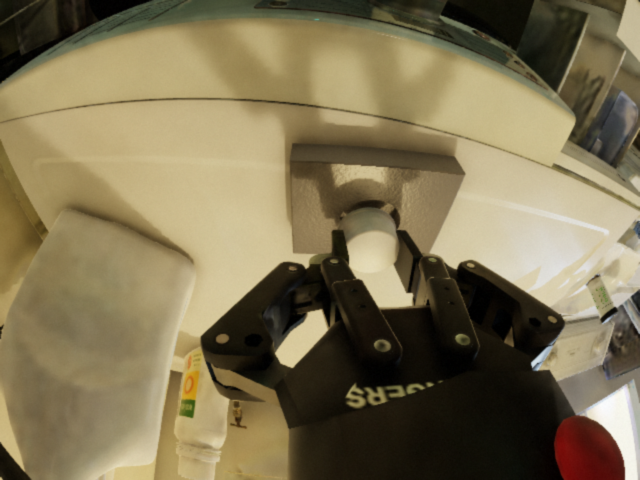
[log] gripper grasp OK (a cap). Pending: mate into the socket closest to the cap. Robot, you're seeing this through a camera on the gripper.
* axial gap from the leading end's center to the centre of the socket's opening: 6.7 mm

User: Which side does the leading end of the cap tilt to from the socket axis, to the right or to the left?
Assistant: left

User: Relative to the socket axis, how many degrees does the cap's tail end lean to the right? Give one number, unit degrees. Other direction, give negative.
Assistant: +3
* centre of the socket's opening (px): (369, 223)
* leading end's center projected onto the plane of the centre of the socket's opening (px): (365, 224)
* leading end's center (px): (366, 232)

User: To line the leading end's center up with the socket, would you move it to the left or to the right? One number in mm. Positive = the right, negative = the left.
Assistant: +2.8
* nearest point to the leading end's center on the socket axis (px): (370, 231)

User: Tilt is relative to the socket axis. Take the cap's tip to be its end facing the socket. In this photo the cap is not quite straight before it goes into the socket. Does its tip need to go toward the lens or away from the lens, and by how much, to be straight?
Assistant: Toward the lens, 9°

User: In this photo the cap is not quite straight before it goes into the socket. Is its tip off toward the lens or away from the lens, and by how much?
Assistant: Away from the lens, 9°
